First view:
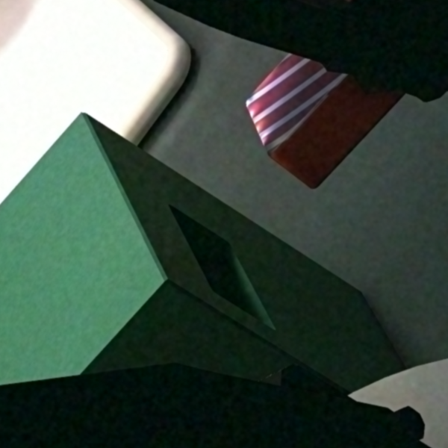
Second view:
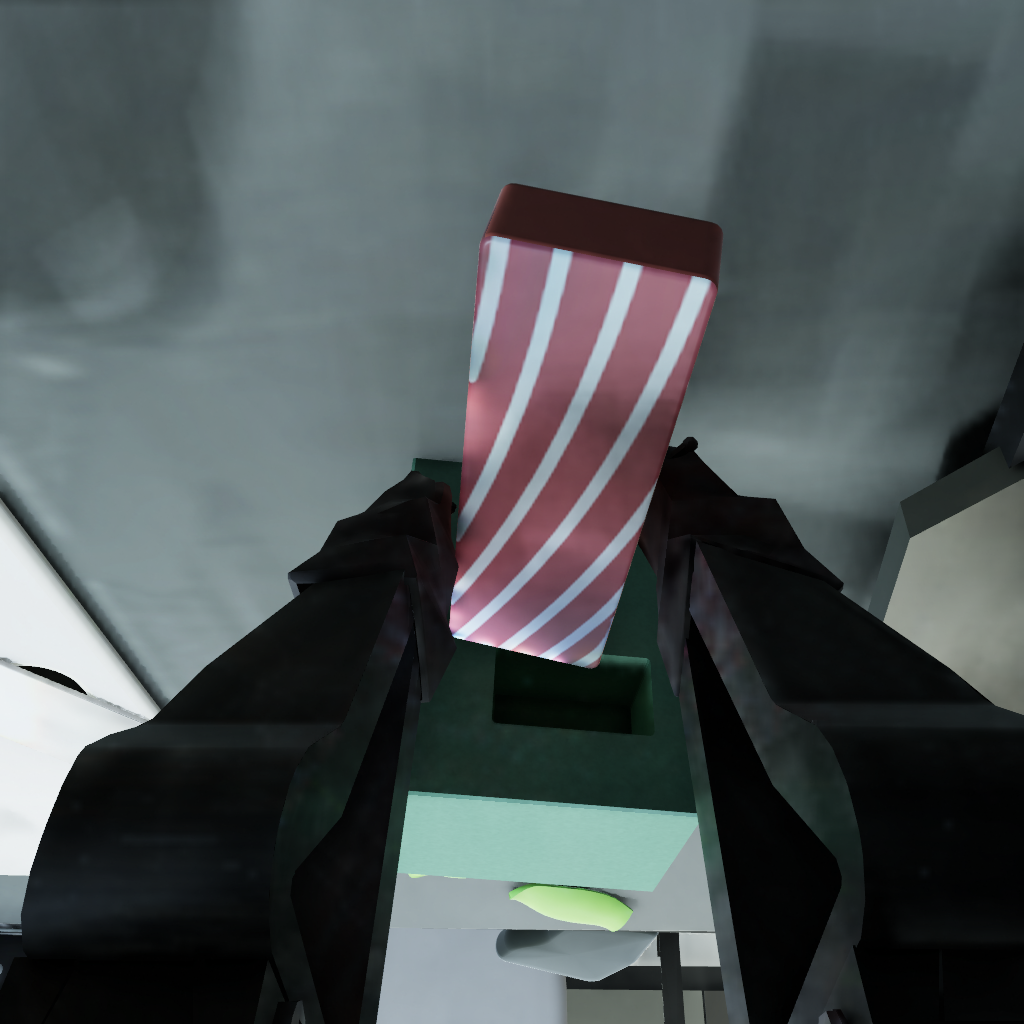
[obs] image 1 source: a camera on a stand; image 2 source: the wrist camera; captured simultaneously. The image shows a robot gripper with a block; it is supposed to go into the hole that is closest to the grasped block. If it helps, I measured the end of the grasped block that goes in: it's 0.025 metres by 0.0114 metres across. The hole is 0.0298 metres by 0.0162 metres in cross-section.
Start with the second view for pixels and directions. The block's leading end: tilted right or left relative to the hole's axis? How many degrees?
0°
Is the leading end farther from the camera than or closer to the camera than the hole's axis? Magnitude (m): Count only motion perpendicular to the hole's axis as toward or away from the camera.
closer, 0.0032 m
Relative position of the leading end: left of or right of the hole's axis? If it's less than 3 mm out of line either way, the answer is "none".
left
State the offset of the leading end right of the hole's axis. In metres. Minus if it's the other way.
-0.0104
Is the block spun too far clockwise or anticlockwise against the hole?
clockwise
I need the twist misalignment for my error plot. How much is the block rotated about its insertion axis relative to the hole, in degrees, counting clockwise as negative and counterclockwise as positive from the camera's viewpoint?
-9°
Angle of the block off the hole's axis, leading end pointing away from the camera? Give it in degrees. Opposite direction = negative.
-1
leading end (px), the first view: (278, 146)
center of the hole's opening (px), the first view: (221, 266)
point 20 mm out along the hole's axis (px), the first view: (293, 186)
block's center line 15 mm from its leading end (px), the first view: (333, 87)
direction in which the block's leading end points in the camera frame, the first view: [-0.65, 0.72, 0.25]
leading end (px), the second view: (528, 626)
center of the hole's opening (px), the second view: (573, 689)
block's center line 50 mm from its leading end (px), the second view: (571, 407)
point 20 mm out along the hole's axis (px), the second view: (591, 632)
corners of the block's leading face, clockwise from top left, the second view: (464, 583), (606, 615), (596, 671), (447, 637)
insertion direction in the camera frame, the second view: [-0.10, 0.63, 0.77]
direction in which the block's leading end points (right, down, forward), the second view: [-0.09, 0.64, 0.76]
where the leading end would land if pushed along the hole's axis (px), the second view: (515, 689)
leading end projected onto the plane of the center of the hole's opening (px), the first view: (200, 231)
